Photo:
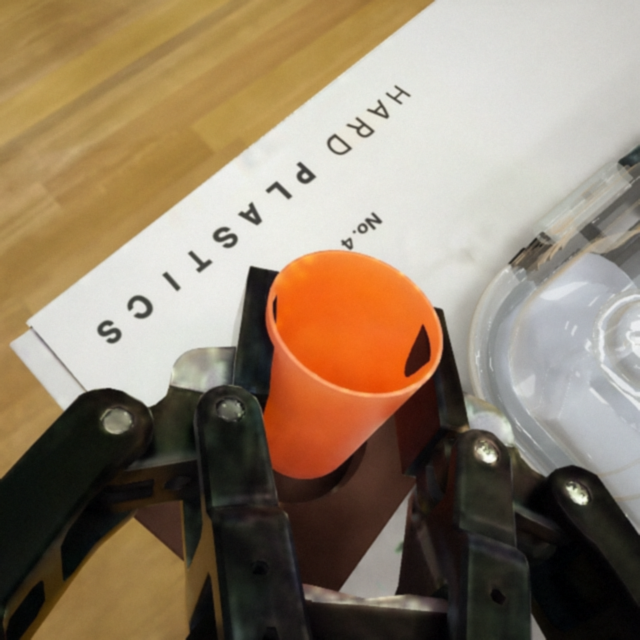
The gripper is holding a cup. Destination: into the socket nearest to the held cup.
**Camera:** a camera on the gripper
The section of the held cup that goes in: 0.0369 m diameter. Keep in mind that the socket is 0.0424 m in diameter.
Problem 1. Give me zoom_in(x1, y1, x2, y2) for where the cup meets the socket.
zoom_in(90, 270, 440, 620)
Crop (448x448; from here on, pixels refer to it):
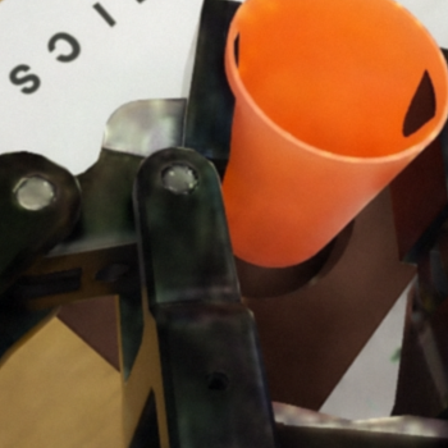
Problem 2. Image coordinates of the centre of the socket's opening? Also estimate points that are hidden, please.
[266, 205]
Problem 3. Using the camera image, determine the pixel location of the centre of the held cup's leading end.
[269, 205]
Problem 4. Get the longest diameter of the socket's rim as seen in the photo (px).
184 px
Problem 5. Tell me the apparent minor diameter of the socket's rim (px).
178 px
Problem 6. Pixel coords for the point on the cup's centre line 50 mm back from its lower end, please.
[340, 67]
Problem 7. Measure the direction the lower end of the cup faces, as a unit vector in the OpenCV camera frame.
[-0.27, 0.61, 0.74]
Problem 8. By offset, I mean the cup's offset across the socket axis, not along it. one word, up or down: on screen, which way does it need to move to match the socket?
up
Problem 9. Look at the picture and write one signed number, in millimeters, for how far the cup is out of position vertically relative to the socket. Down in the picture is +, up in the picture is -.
+1 mm
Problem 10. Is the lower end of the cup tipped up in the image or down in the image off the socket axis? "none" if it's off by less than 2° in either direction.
down
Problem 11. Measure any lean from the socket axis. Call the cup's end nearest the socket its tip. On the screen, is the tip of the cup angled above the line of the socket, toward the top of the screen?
No
